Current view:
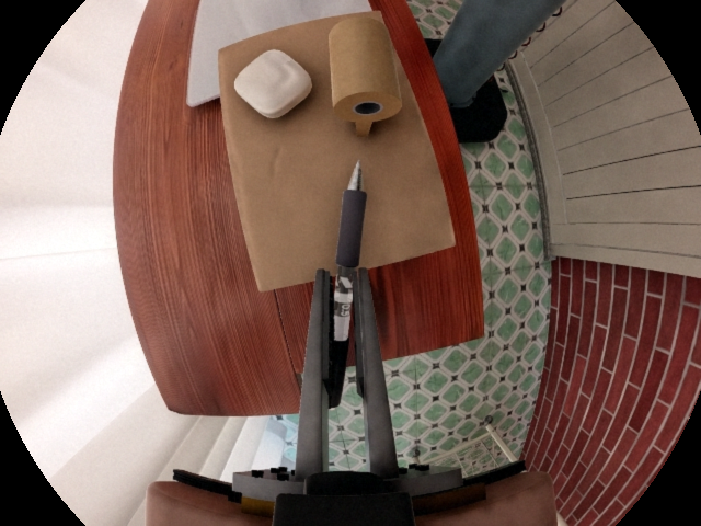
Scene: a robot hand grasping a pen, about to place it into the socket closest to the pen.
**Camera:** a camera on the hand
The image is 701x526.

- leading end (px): (358, 159)
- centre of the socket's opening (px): (367, 108)
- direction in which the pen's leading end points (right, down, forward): [0.11, -0.98, -0.18]
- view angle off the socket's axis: 62°
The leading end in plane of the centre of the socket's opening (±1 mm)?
no
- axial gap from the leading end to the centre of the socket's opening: 2.9 cm
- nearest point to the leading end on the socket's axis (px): (372, 159)
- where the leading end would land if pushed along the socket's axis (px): (354, 108)
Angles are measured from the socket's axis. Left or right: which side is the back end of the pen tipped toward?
Left
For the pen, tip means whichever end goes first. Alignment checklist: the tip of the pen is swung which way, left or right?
right
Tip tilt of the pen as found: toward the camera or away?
As found, the tip is tilted 3° toward the camera.
